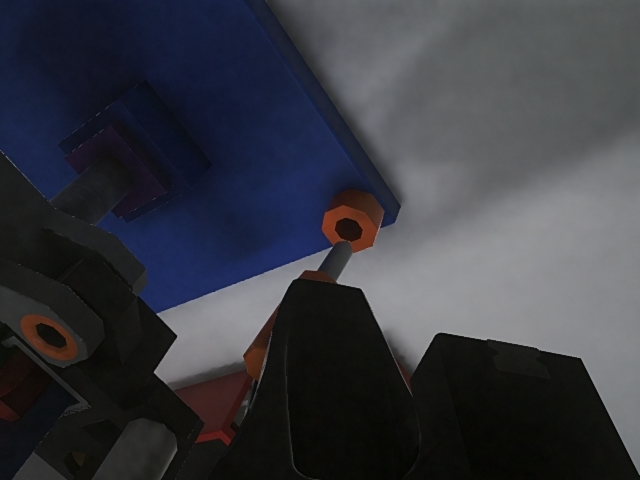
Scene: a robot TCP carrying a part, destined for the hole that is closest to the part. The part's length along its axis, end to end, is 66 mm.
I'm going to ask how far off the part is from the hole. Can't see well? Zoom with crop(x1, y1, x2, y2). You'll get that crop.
crop(280, 190, 410, 320)
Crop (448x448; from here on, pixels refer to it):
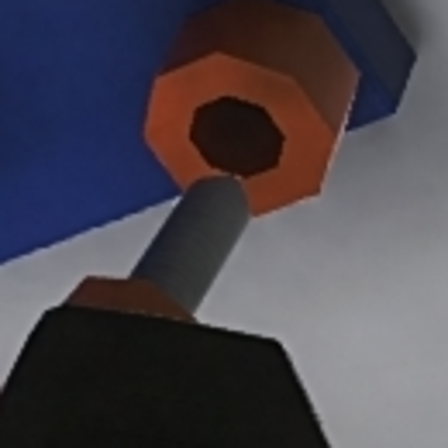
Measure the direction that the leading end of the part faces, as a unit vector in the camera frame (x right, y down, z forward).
[0.34, -0.48, 0.81]
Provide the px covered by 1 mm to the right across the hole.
9.5
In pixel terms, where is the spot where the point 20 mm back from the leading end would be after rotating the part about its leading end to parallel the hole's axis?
(170, 317)
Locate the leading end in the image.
(229, 188)
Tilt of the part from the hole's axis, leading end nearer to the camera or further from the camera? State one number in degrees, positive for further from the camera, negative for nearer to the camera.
6
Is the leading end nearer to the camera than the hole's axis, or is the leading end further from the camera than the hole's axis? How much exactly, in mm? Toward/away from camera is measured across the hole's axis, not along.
Nearer, 4 mm
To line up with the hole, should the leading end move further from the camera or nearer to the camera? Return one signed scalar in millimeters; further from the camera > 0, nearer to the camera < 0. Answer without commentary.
4
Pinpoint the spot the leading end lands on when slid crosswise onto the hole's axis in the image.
(202, 211)
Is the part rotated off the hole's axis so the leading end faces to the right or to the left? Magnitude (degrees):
Right, 5 degrees
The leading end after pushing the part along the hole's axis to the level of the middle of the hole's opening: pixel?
(262, 113)
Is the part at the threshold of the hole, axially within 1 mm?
No
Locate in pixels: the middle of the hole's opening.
(236, 137)
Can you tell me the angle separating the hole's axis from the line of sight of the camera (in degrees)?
40 degrees
